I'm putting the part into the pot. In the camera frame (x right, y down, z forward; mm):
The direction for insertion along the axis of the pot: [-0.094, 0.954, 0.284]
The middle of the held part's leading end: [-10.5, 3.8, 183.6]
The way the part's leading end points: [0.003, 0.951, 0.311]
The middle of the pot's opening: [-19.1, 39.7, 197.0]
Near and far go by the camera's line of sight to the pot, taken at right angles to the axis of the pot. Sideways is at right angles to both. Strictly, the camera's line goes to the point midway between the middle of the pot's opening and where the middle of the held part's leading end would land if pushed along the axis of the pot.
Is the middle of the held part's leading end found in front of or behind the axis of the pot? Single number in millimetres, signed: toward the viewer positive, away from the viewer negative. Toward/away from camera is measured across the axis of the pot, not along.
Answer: 2.9
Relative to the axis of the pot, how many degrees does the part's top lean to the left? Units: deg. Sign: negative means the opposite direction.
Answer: 6
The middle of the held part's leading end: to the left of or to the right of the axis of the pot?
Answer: right
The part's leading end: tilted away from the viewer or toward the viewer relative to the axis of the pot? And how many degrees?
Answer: 1° away
